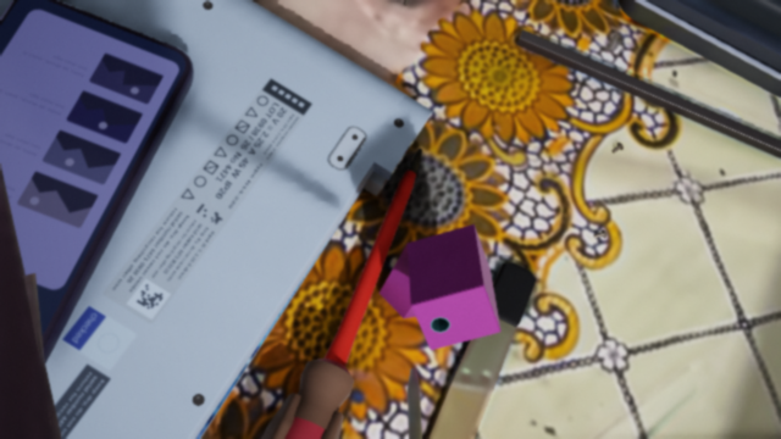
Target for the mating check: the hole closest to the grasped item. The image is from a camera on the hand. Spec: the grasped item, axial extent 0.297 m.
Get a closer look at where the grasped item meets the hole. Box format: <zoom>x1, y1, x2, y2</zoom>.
<zoom>340, 259, 520, 439</zoom>
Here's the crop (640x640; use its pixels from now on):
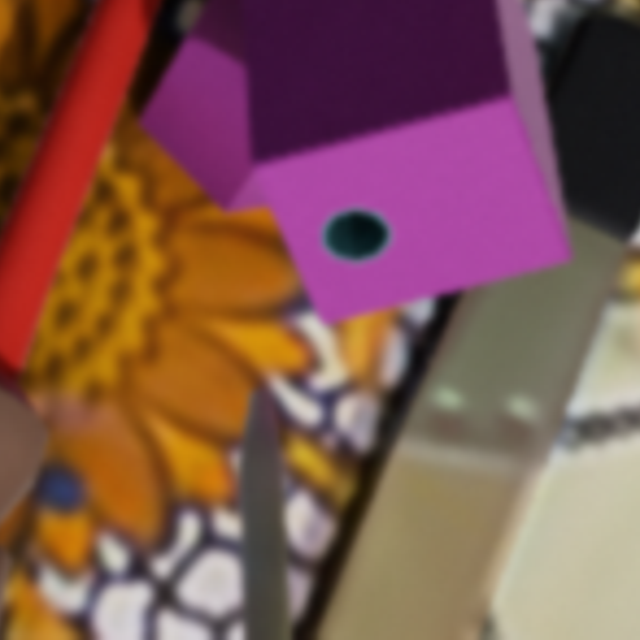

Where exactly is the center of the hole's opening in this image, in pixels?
(356, 235)

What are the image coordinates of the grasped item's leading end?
(259, 390)

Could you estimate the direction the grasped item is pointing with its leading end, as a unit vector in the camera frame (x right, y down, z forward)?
[0.00, -0.42, 0.91]

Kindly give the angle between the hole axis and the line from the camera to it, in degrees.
42°

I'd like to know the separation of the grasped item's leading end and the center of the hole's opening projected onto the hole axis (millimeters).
19.9 mm

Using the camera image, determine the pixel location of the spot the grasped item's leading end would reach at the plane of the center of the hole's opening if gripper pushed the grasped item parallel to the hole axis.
(251, 240)

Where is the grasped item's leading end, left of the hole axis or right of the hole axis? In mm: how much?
Left, 9.8 mm

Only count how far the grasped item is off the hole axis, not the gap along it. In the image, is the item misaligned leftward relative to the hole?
Yes

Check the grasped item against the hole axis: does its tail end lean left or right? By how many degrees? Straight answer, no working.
Left, 1°

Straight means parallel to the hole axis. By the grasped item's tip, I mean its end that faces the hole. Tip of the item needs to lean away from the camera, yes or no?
No
